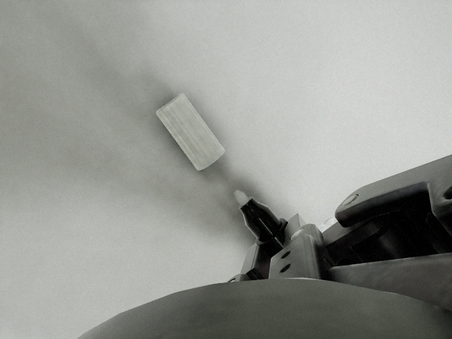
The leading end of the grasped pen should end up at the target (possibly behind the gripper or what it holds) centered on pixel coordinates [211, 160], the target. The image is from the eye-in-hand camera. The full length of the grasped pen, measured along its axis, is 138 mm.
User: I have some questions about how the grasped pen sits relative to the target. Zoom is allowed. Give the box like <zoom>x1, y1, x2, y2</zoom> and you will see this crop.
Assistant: <zoom>170, 110, 300, 240</zoom>
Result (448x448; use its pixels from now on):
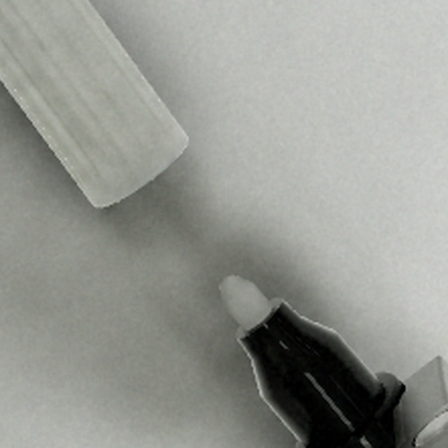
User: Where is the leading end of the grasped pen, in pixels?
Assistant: (223,277)
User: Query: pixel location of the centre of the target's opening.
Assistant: (142,173)
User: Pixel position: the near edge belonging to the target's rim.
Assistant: (148,181)
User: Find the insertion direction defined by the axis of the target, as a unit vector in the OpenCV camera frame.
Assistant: [-0.57, -0.79, -0.23]
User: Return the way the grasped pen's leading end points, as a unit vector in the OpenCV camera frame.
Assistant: [-0.64, -0.74, -0.18]
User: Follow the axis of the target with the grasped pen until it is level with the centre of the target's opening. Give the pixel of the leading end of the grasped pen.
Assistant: (156,185)
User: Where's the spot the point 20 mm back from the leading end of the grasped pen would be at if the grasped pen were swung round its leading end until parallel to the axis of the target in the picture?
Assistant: (324,415)
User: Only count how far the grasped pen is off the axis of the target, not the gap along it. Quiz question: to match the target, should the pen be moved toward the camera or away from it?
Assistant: Away from it
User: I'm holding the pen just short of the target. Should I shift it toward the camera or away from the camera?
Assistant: I should shift it away from the camera.
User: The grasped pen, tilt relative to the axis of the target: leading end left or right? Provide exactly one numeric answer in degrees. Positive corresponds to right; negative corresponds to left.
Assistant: -5
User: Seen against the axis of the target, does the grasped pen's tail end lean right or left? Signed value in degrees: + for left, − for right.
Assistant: -5
